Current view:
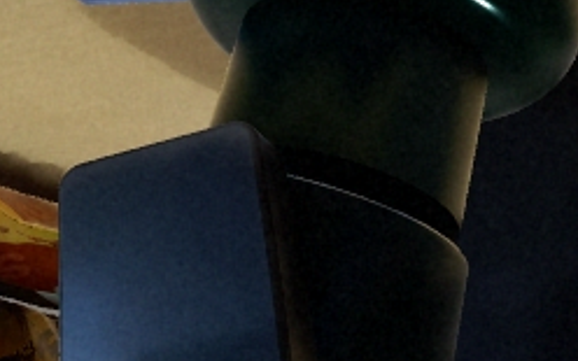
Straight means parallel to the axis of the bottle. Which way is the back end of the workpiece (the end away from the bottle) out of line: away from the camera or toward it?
Away from the camera

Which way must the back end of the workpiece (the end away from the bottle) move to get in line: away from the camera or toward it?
Toward it

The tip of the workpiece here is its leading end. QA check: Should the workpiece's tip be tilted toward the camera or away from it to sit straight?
The tip should be tilted 4° away from the camera.

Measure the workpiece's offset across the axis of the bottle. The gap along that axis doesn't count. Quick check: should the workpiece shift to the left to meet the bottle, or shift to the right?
It should shift to the right.

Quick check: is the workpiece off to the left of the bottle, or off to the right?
It's off to the left.
